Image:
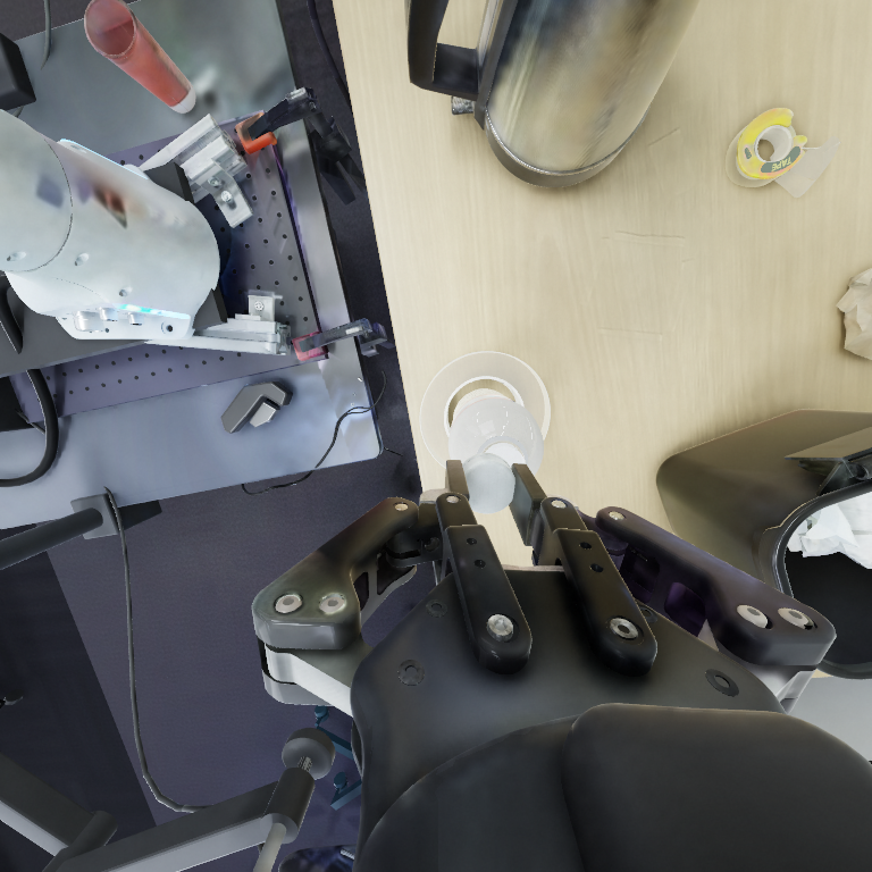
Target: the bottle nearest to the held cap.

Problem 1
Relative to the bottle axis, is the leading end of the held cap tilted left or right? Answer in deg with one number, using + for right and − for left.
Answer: -3
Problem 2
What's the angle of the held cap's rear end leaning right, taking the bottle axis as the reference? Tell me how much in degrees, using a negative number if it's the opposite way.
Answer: +3
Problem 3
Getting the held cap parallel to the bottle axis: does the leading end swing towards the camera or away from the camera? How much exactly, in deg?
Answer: 6° away
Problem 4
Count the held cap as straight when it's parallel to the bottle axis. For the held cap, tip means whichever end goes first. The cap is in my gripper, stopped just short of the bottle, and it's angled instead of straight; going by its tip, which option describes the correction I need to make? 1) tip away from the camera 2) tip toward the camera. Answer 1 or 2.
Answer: 1
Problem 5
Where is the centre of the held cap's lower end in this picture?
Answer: (484, 479)
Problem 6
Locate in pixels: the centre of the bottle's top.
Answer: (504, 466)
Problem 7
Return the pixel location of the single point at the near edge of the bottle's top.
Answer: (498, 447)
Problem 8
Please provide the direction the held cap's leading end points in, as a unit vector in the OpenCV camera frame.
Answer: [-0.01, -0.27, 0.96]
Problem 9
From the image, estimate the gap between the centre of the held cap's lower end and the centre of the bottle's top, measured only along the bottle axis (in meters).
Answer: 0.013
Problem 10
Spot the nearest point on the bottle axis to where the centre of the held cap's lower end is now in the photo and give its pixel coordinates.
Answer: (507, 474)
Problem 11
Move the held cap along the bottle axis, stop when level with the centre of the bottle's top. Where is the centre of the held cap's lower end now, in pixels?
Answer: (483, 471)
